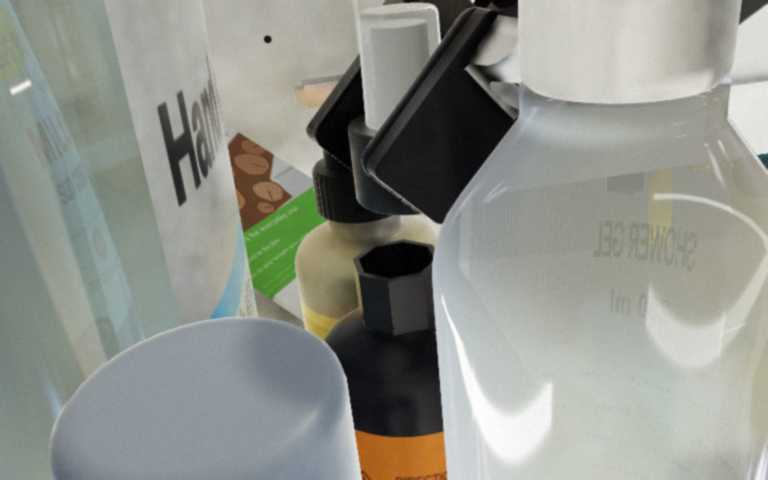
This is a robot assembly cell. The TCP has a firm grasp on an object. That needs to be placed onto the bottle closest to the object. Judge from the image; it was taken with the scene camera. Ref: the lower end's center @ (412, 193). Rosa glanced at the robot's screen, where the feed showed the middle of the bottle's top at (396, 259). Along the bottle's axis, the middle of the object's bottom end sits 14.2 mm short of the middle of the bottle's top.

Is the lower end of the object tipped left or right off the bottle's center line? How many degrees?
0°

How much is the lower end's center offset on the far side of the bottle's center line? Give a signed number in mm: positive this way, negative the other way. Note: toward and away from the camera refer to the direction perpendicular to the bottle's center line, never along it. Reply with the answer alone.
4.5

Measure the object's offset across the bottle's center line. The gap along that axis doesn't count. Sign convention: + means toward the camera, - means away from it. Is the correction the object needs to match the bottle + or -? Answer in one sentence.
The correction is +.
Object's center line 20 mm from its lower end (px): (405, 106)
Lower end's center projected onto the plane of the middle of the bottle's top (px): (417, 248)
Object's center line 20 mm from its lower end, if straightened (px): (405, 106)
